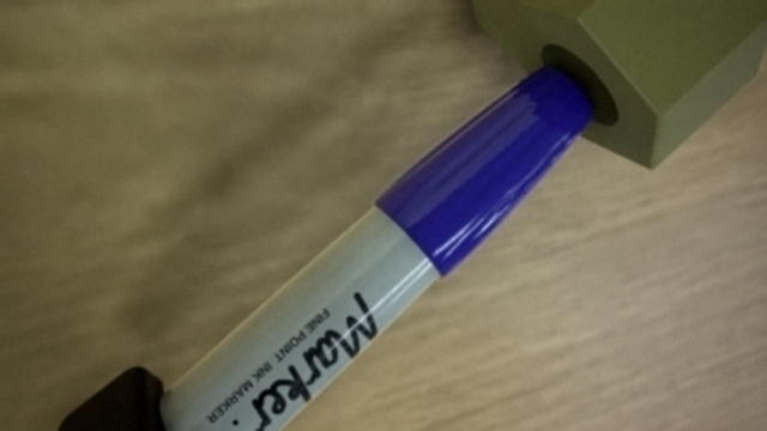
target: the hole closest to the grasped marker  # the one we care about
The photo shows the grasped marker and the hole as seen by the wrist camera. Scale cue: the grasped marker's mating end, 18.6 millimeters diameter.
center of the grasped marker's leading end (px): (565, 94)
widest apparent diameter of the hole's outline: 105 px
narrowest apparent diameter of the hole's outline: 38 px
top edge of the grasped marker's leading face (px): (539, 66)
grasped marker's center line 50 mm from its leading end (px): (385, 260)
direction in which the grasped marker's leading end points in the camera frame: [0.73, -0.67, 0.10]
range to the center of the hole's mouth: 16.5 cm
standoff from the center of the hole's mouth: 1 mm
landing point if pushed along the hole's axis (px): (568, 91)
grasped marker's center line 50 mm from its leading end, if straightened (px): (383, 257)
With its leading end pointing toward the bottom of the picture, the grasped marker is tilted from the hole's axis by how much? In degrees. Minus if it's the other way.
-1
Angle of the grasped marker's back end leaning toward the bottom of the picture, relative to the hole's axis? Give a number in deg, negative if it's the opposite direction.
1
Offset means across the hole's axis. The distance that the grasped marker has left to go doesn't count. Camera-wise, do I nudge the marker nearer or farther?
nearer
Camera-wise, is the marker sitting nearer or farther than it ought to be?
farther
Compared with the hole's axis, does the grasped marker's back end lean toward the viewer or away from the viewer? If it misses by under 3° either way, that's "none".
none
